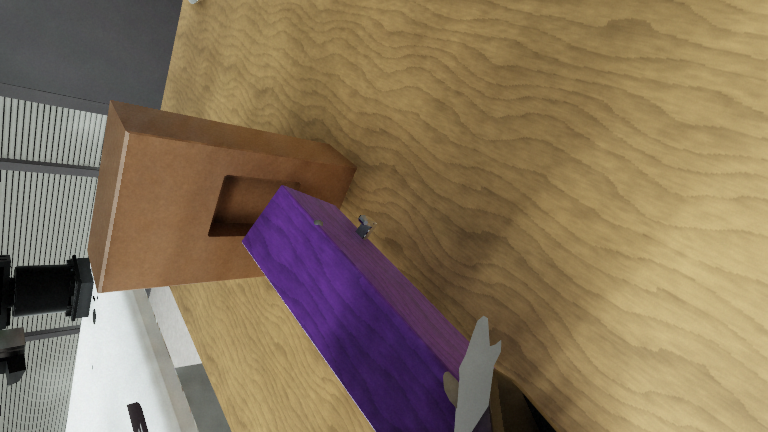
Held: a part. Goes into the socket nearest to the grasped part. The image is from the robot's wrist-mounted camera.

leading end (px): [291, 221]
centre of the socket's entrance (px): [256, 208]
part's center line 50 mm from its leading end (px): [363, 307]
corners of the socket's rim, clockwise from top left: [224, 174], [301, 182], [281, 235], [207, 236]
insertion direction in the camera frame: [-0.60, -0.53, 0.59]
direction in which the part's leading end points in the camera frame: [-0.63, -0.59, 0.51]
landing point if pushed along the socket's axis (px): [270, 197]

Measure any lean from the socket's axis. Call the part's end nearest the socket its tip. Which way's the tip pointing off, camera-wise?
Toward the camera.

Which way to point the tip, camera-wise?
Away from the camera.

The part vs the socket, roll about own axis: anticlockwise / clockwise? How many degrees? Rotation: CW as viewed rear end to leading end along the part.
clockwise, 16.5 degrees

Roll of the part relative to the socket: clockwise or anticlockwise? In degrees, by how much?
clockwise, 16.5 degrees

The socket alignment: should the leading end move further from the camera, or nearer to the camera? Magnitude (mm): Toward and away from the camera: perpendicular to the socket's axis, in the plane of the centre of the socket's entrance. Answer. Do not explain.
further, 0.3 mm

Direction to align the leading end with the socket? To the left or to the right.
left

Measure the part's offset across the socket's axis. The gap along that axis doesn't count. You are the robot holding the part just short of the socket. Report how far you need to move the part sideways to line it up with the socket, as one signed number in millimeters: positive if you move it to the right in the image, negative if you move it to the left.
-7.7 mm

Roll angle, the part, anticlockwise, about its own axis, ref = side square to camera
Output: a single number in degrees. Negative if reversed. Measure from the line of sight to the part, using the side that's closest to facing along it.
23.3
